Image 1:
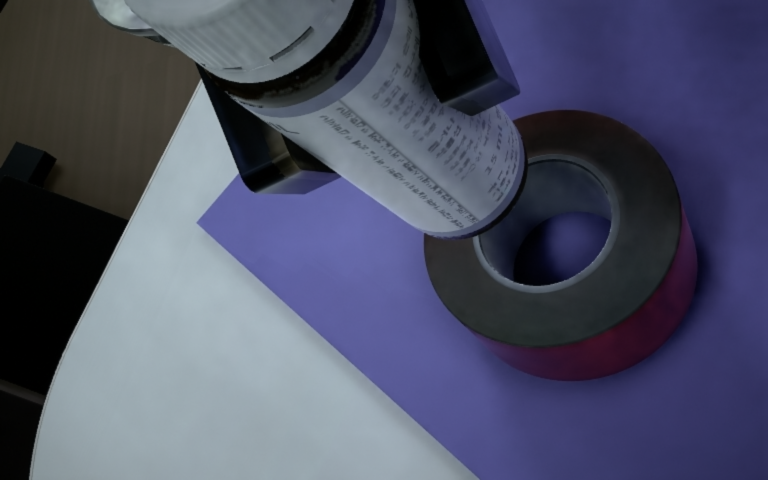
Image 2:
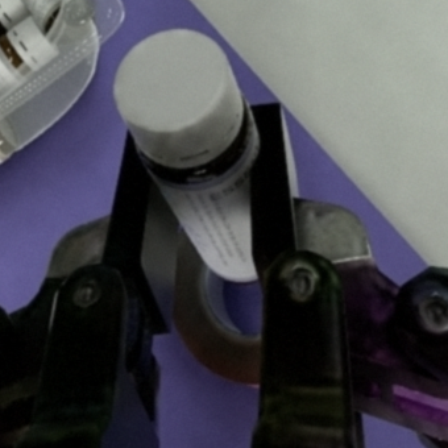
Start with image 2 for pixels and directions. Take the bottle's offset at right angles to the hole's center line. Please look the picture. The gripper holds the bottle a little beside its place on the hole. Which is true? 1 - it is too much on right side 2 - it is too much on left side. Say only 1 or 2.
1
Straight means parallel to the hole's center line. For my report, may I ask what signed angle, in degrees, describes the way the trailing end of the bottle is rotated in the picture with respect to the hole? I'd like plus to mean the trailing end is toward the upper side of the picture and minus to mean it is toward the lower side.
+8°
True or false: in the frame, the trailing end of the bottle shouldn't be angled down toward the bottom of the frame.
False
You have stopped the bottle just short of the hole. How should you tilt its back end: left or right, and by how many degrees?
Left, 2°
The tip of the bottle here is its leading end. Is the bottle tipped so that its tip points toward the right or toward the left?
Its tip points toward the left.
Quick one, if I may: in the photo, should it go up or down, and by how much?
Down, 5.1 mm
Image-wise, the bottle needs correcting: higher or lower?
Lower
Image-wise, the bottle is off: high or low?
High
